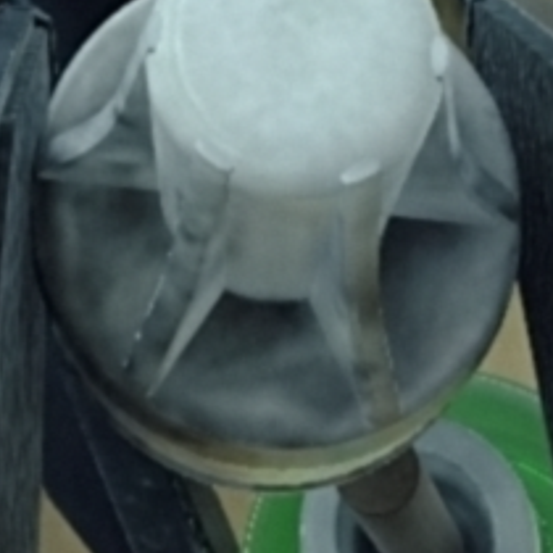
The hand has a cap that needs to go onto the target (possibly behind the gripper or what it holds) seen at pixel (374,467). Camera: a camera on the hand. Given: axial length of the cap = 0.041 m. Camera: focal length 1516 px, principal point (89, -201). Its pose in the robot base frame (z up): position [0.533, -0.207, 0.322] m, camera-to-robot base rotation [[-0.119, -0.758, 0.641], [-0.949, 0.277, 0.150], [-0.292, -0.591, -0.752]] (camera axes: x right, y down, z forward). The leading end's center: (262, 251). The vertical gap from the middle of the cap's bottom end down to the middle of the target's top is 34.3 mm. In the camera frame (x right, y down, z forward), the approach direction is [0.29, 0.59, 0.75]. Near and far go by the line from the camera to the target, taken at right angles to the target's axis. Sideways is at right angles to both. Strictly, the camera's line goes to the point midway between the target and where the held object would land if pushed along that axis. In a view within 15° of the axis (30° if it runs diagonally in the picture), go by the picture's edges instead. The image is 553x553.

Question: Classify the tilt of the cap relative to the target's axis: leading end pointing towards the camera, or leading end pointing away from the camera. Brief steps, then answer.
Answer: Leading end at (262, 251)
30 mm back along its center line: (283, 116)
If it were straight, that would be at (135, 25)
The difference has a component of 140.2 px towards the camera
At about 18.63 px/mm, that's 140.2 / 18.63 = 7.5 mm
Its rear end leans asin(7.5 / 30) = 14° that way, so its leading end points away from the camera
=> Away
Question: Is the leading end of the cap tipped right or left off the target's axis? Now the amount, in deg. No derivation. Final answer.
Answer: 7° left
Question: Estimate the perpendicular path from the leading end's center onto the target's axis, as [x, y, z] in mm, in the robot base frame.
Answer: [-4.8, -0.8, 0.0]
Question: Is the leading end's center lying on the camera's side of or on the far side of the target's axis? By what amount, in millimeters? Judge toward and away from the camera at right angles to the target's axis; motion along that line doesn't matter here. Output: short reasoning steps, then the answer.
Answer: Leading end at (262, 251), target at (374, 467)
Gap along the axis ≈ 34.3 mm
Pushed straight on, it lands at (350, 407)
Its miss has a component of 63.6 px away from the camera
Scale that way ≈ 13.25 px/mm
Offset = 63.6 / 13.25 = 4.8 mm
=> 4.8 mm to the far side
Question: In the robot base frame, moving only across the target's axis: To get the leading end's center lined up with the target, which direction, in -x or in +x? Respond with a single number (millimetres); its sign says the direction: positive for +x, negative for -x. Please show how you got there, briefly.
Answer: Move right ≈ -0.7 mm, along [0.30, -0.95, 0.00]
Move away from the camera ≈ -4.8 mm, along [0.95, 0.30, 0.00]
x: -0.7 × 0.3 + -4.8 × 0.95 = -4.8 mm
=> -4.8
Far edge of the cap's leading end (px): (162, 62)
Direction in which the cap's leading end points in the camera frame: [0.07, 0.47, 0.88]
